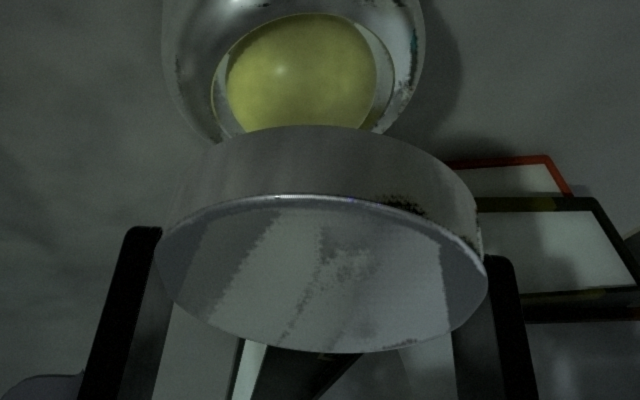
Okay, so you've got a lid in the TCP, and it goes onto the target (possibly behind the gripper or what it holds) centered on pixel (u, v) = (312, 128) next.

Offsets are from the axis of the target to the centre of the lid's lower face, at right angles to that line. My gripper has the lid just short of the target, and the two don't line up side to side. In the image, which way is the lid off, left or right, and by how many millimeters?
Left, 3.0 mm
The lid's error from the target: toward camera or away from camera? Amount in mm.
Toward camera, 2.7 mm.
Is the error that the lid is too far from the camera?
No
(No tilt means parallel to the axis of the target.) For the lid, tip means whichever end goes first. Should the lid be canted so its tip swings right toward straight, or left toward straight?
Left
